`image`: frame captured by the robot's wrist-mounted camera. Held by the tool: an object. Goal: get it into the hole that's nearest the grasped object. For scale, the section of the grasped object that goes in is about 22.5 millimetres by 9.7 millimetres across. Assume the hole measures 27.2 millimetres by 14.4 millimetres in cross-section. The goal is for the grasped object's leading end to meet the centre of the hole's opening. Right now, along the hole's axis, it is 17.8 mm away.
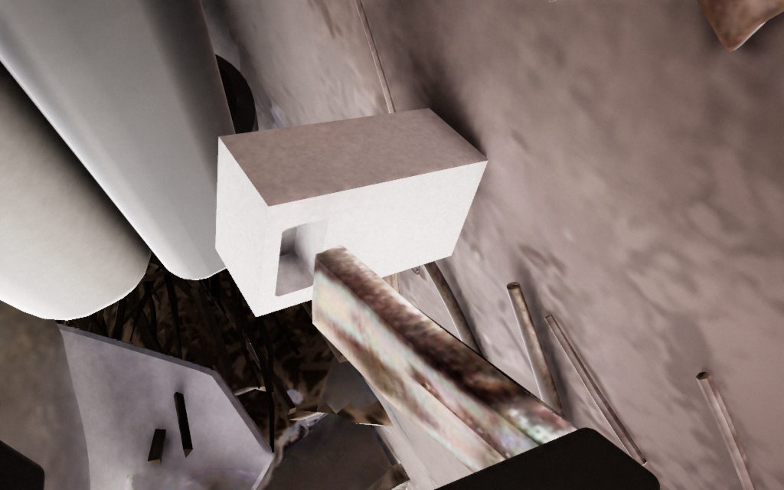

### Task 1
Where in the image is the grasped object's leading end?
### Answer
(324, 281)

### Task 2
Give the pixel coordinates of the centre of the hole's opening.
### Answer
(301, 258)

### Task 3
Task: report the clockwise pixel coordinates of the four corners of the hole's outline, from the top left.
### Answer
(282, 228), (329, 217), (316, 285), (273, 298)

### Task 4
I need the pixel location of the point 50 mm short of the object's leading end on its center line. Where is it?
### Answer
(470, 407)

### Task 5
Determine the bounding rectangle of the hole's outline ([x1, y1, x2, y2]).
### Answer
[273, 217, 329, 298]

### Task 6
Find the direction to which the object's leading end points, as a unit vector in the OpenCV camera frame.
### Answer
[-0.68, -0.50, 0.54]

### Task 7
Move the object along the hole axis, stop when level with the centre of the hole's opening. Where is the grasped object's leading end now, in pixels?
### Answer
(292, 237)

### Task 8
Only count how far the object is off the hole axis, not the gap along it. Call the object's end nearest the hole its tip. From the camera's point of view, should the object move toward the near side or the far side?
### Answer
Toward the far side.

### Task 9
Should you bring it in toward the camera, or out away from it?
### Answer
Out away from it

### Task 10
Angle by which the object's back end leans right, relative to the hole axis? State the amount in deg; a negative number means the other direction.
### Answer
+11

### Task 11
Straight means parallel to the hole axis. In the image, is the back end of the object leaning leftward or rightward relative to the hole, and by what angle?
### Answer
Rightward, 11°

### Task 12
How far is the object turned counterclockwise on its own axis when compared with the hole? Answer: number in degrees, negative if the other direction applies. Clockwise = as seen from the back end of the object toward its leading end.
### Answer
-1

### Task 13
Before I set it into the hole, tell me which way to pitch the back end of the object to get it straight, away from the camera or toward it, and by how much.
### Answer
Away from the camera by 2°

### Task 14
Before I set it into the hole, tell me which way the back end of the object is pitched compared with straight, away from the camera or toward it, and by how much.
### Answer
Toward the camera by 2°
